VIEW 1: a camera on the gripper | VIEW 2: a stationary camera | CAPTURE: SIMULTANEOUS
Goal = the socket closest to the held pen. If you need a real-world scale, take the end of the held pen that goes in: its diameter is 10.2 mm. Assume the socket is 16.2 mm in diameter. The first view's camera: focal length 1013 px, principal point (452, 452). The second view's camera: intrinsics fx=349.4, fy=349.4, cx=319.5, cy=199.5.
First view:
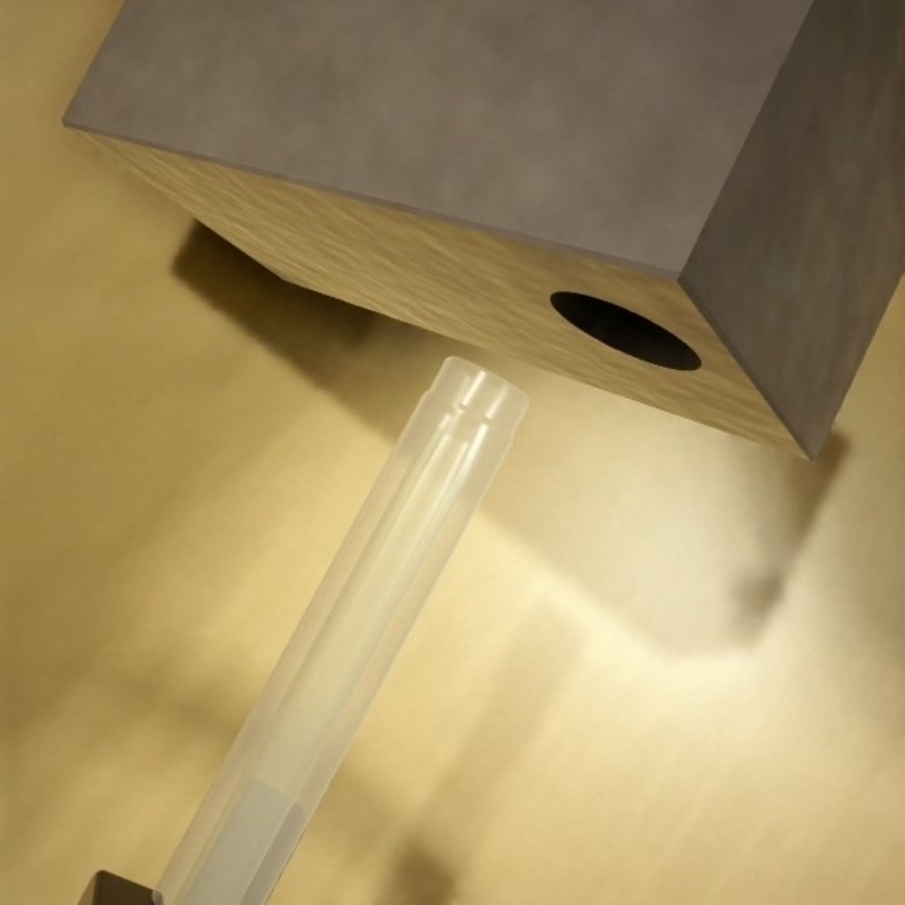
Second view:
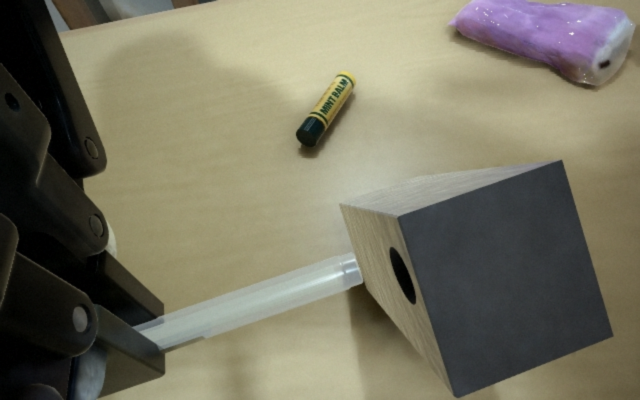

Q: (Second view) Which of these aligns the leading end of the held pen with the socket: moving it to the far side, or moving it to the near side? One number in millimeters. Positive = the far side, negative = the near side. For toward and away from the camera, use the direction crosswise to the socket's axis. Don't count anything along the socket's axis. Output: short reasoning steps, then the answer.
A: The second view: leading end at (358, 267), socket at (401, 275)
The first view: leading end at (489, 377), socket at (624, 332)
Let g be the gap along the axis, d the offset away from the second view's camera, and s the offset downward in the second view
s ≈ -6.2 mm
In the second view it looks 11.1 mm out along the axis: 0.97 g + 0.22 d + 0.01 s = 11.1
In the first view it looks -10.1 mm across the axis (right is positive): -0.67 d + 0.74 s = -10.1
Solving: g = 9.6 mm, d = 8.2 mm
=> -8.2
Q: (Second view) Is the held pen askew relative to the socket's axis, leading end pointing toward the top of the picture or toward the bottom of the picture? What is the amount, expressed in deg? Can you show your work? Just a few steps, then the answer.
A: Leading end at (358, 267)
50 mm back along its center line: (196, 322)
If it were straight, that would be at (194, 325)
The difference has a component of 2.0 px toward the top of the picture
At about 3.56 px/mm, that's 2.0 / 3.56 = 0.6 mm
Its tail end leans asin(0.6 / 50) = 1° that way, so its leading end points toward the bottom of the picture
=> down, 1°
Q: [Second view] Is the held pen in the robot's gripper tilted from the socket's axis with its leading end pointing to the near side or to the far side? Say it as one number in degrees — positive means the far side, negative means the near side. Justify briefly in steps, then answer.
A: If it were straight, the held pen would be seen about 83° from end-on
It's seen about 86° from end-on
Its tail end leans 86 - 83 = 3° to the far side, so its leading end points to the near side
=> -3
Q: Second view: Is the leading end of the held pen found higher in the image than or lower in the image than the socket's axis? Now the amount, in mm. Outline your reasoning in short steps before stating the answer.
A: Leading end at (358, 267), socket at (401, 275)
Gap along the axis ≈ 9.5 mm
Pushed straight in, it lands at (387, 256)
Its miss has a component of 22.4 px toward the top of the picture
Scale that way ≈ 3.61 px/mm
Offset = 22.4 / 3.61 = 6.2 mm
=> higher, 6.2 mm
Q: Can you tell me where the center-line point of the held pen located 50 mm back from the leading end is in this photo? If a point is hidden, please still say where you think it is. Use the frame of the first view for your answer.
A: (250, 821)
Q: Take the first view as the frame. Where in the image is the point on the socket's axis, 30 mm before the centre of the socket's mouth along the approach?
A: (489, 607)
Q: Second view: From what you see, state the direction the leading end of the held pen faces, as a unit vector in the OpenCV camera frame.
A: [0.95, -0.32, 0.04]
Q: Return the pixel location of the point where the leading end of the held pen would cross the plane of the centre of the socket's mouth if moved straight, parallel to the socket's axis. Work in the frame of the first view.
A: (531, 294)
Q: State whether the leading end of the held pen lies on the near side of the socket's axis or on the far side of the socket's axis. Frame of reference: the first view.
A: far side
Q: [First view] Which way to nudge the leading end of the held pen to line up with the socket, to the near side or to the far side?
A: near side
